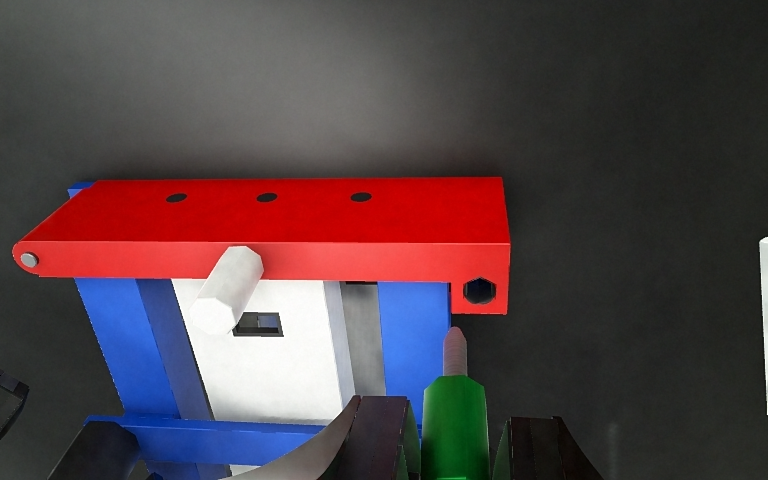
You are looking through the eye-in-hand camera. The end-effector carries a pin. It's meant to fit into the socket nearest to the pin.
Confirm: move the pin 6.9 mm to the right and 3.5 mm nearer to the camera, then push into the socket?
Yes. It's already straight, so go ahead.

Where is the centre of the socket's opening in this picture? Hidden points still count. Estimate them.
(479, 291)

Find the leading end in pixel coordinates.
(454, 330)

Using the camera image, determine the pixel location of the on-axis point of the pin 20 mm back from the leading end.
(455, 382)

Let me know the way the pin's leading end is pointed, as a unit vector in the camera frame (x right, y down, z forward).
[0.10, -0.51, 0.85]

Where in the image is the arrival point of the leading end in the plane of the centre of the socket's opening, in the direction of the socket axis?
(455, 301)

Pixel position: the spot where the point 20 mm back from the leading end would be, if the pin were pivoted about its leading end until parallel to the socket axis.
(454, 382)
